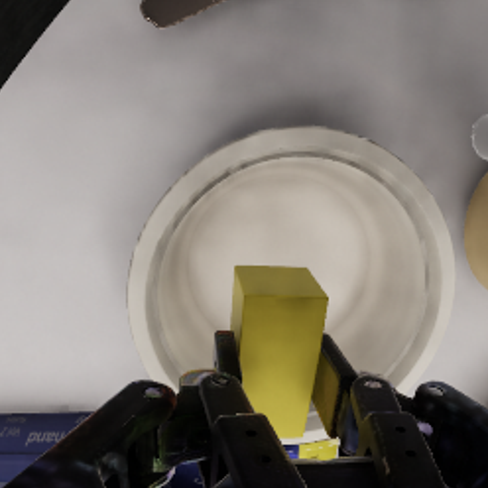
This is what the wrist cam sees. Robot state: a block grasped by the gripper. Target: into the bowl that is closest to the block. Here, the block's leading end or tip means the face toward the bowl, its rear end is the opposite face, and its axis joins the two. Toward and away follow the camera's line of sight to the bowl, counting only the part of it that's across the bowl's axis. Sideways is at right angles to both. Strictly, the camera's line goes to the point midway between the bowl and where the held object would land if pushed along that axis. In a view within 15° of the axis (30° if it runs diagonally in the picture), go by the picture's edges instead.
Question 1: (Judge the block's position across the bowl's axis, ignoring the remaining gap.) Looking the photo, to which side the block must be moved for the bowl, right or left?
Right
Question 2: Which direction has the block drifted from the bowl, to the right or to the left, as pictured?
It has drifted to the left.
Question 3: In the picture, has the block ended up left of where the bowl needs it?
Yes
